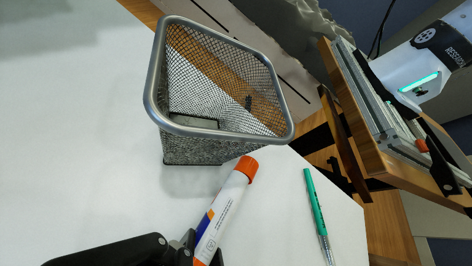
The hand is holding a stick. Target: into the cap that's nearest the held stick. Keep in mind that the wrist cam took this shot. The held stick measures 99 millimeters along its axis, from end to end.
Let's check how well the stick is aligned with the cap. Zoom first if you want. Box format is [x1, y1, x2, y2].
[170, 130, 300, 260]
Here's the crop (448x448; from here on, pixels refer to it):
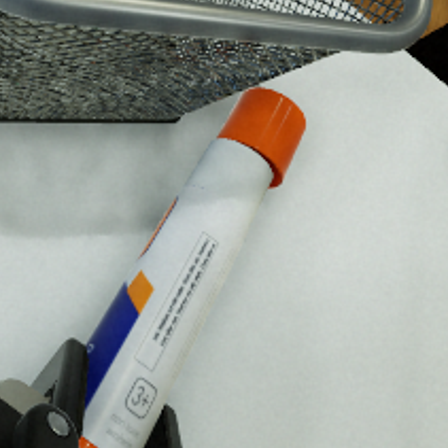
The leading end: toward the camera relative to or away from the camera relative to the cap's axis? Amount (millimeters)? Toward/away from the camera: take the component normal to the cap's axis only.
Toward, 1 mm
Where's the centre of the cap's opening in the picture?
(246, 164)
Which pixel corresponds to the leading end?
(240, 162)
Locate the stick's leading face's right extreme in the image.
(271, 180)
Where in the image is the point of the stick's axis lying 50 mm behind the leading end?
(162, 303)
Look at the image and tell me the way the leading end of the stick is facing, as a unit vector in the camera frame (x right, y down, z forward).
[0.46, -0.62, 0.63]
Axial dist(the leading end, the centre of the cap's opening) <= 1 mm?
Yes
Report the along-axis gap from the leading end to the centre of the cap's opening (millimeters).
1 mm
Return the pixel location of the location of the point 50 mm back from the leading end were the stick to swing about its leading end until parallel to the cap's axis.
(166, 306)
